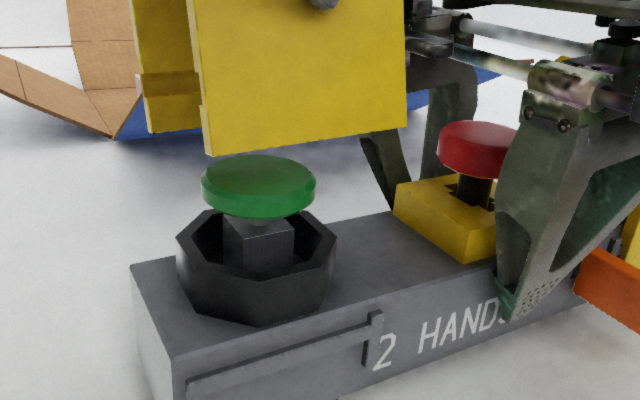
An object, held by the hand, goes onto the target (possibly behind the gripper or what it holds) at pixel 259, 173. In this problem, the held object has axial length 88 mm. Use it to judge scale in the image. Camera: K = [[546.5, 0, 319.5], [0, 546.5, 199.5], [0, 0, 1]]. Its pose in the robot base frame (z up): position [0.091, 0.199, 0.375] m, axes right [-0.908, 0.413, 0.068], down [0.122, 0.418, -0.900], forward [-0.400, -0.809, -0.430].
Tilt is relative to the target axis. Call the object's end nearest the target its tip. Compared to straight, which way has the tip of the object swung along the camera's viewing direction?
Toward the camera

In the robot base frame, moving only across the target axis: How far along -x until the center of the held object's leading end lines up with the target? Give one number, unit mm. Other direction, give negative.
-1.7

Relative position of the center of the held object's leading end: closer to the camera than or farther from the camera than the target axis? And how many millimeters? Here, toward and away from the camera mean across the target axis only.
Farther, 0.8 mm

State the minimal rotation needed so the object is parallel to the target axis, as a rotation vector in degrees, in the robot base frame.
[-13, -3, 0]

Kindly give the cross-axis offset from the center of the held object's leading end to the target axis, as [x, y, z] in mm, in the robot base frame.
[1.7, 0.2, 0.0]

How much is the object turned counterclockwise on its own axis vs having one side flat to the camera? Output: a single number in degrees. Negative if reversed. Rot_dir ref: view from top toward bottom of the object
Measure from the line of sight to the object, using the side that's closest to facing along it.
23.3

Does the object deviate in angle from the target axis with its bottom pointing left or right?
Right

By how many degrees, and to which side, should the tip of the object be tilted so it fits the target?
7.0° to the left
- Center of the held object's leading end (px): [266, 129]
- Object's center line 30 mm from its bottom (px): [254, 13]
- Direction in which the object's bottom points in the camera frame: [0.07, 0.96, 0.26]
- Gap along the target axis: 12.5 mm
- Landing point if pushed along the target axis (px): [264, 172]
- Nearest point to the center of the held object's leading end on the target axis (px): [260, 130]
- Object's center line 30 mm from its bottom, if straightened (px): [269, 13]
